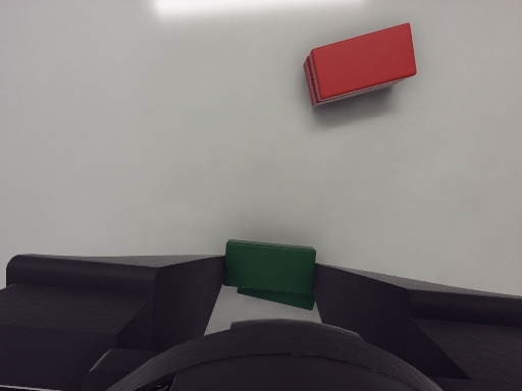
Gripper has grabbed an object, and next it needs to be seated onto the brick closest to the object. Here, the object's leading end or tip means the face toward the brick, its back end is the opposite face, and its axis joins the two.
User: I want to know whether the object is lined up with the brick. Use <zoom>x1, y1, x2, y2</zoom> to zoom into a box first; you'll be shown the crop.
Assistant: <zoom>160, 170, 330, 340</zoom>
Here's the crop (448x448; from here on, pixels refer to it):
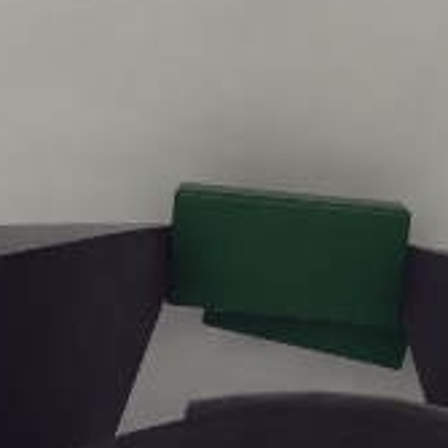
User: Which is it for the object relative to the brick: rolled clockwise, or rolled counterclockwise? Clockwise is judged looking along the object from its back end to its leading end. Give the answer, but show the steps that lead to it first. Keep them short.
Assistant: Across its leading end, its midline runs from (174, 236) to (399, 257)
Matched to the brick, that would run from (177, 219) to (396, 274)
So it's rolled about 9° counterclockwise
Answer: Counterclockwise
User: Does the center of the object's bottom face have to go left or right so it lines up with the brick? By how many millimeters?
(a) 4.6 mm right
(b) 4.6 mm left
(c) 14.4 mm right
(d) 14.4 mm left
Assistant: a
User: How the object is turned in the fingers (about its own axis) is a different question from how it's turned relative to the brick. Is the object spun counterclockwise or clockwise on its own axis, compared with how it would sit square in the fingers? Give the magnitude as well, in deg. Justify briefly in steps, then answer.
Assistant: Across its leading end, its midline runs from (174, 236) to (399, 257)
Square in the fingers, that would run from (174, 237) to (399, 256)
So it's rolled about 1° clockwise
Answer: Clockwise, 1°
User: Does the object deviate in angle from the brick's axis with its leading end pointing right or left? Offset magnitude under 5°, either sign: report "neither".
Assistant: neither
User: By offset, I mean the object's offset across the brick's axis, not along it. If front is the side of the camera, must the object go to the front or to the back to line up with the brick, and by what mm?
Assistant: To the back, 15.7 mm.
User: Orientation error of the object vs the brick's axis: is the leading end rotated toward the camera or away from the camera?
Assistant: Away
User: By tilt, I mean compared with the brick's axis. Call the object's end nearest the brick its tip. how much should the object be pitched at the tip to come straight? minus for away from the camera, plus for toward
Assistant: +6°
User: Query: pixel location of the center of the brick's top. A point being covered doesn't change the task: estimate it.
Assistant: (314, 303)
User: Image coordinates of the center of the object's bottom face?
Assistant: (286, 246)
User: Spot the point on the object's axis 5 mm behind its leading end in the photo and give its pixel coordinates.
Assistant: (287, 255)
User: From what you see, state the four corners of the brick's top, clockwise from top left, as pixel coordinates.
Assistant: (223, 229), (431, 279), (402, 374), (198, 327)
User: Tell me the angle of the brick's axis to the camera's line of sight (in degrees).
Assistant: 29°
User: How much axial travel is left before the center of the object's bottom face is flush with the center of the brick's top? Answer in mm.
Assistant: 7.1 mm
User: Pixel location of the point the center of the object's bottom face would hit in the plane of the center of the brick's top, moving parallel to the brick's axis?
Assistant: (286, 231)
